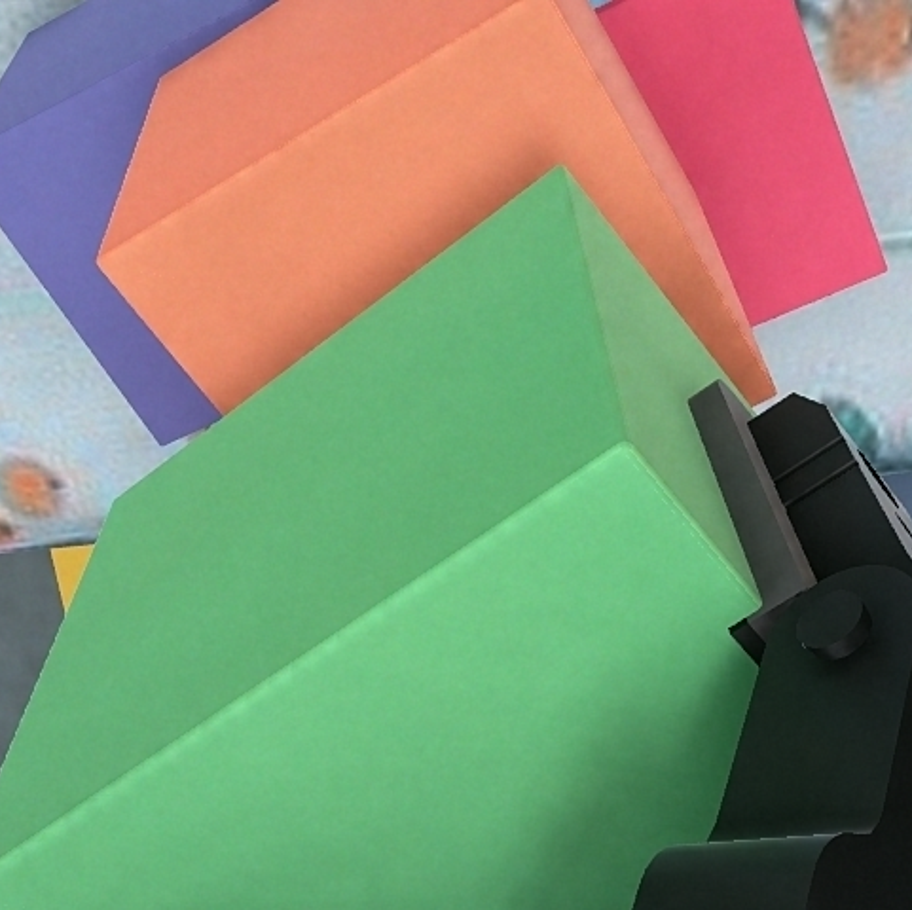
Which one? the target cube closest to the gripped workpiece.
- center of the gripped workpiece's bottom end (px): (498, 538)
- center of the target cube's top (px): (446, 331)
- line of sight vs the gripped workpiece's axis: 31 degrees
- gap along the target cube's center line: 30.0 mm
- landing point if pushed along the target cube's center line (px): (485, 411)
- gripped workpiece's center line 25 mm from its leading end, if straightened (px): (511, 673)

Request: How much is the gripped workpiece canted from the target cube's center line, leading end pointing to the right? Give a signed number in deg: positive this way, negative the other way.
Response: 1

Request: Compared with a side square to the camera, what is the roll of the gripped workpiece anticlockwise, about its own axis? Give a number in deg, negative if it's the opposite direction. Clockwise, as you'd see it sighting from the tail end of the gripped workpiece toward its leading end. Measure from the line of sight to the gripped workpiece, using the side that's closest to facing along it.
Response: 34

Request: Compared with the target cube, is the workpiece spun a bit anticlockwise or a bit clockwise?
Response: anticlockwise

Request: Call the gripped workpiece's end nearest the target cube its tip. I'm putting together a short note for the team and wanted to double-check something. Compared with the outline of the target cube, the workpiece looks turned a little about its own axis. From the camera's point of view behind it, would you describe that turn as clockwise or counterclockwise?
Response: Counterclockwise

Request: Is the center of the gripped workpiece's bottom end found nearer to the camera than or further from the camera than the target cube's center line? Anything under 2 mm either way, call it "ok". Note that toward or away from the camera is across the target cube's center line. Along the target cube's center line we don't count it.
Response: further

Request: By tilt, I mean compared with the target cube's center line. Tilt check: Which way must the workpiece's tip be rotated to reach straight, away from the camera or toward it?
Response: The tip must be rotated 8° toward the camera.
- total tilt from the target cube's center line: 8 degrees
